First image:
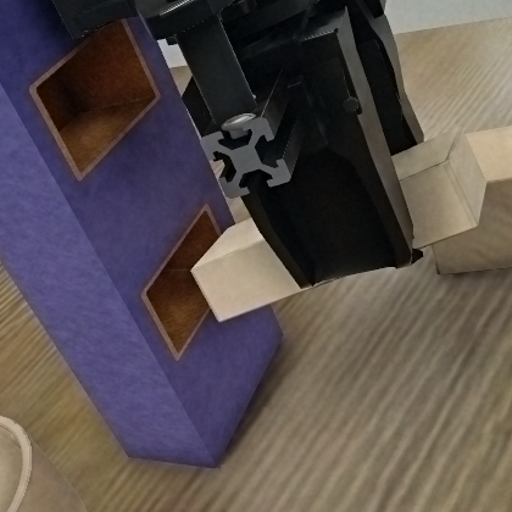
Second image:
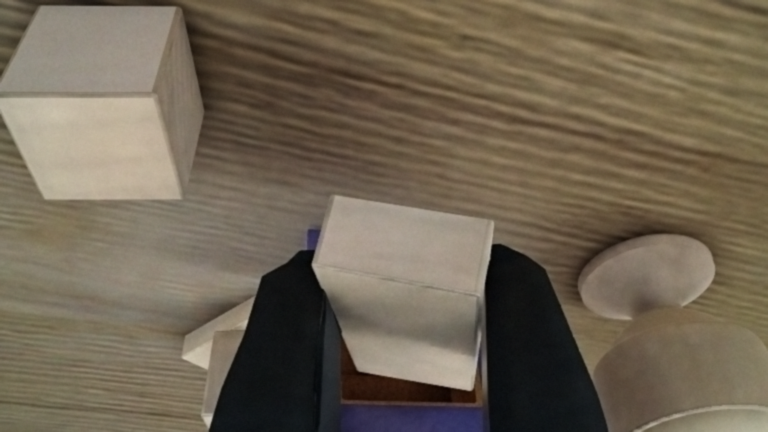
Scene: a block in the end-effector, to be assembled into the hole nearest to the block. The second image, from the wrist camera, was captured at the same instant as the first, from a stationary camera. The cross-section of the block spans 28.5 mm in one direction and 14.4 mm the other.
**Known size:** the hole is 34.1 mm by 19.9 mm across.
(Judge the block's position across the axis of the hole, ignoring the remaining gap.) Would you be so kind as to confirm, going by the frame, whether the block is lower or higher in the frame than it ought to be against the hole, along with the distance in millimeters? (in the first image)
Higher, 1 mm

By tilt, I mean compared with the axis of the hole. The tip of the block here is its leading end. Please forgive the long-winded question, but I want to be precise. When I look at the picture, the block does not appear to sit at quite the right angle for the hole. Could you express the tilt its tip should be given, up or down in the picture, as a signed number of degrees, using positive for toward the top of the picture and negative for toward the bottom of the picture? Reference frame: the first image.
+18°

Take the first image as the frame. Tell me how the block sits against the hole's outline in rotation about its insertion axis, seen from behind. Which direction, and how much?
Clockwise, 14 degrees

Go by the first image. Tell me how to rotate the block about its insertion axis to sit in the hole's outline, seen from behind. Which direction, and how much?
Counterclockwise, 14 degrees

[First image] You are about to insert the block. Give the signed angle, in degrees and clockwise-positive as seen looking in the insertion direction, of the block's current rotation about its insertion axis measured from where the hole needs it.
+14°

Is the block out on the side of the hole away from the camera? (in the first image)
No

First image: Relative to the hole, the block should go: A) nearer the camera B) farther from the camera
B

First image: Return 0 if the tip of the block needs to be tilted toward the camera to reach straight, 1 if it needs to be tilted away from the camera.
1

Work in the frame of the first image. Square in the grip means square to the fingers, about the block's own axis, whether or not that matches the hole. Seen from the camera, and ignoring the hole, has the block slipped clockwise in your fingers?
Yes

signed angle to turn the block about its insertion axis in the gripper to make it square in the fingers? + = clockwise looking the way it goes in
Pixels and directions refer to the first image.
-12°

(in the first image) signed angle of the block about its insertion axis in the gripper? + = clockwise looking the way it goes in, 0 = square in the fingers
+12°
